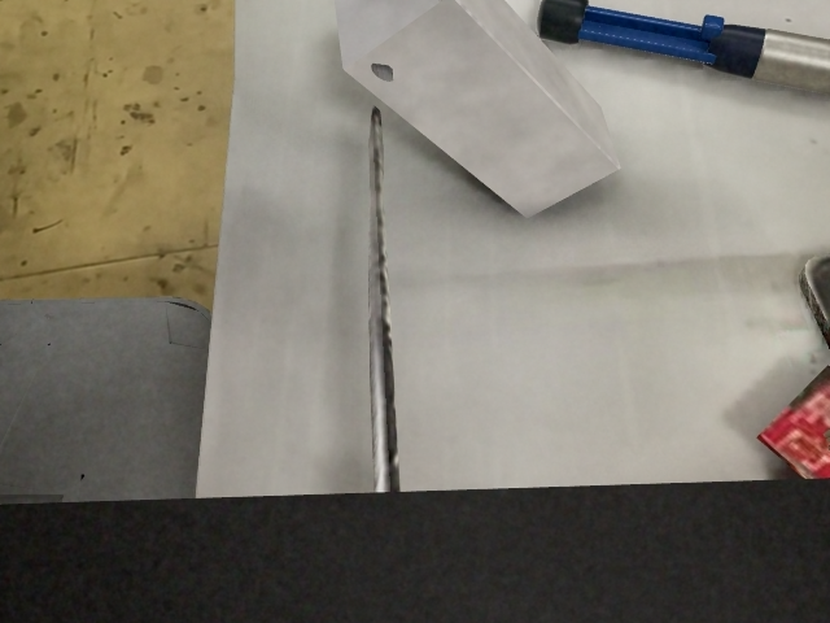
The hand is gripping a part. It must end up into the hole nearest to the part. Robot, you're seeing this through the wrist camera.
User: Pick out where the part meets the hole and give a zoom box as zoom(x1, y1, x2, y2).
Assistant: zoom(300, 30, 450, 180)
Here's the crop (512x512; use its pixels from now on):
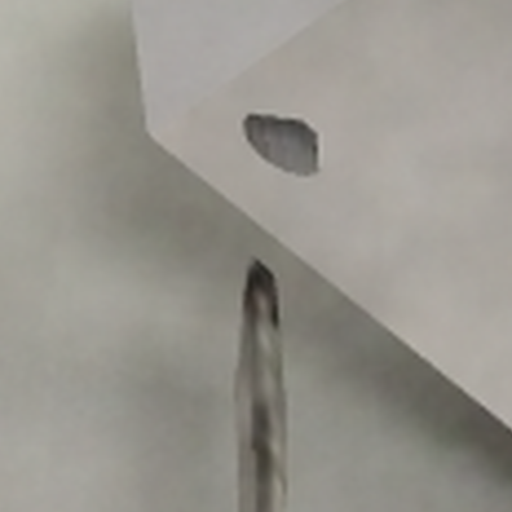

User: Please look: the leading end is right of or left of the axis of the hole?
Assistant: left

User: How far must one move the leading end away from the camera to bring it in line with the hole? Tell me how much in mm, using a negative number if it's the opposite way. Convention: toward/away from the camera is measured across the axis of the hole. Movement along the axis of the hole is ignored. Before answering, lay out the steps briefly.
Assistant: Leading end at x=259, y=266, hole at x=286, y=142
Gap along the axis ≈ 0.8 mm
Pushed straight in, it lands at x=258, y=258
Its miss has a component of 110.6 px away from the camera
Scale that way ≈ 9.7 px/mm
Offset = 110.6 / 9.7 = 11.4 mm
Answer: -11.4

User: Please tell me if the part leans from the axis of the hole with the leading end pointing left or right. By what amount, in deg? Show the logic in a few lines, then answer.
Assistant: Leading end at x=259, y=266
10 mm back along its center line: x=261, y=362
If it were straight, that would be at x=274, y=364
The difference has a component of 12.3 px left
At about 13.38 px/mm, that's 12.3 / 13.38 = 0.9 mm
Its back end leans asin(0.9 / 10) = 5° that way, so its leading end points right
Answer: right, 5°
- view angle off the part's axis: 44°
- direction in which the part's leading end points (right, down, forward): [-0.04, -0.84, 0.54]
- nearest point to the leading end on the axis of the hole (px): x=287, y=150
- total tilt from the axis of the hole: 6°
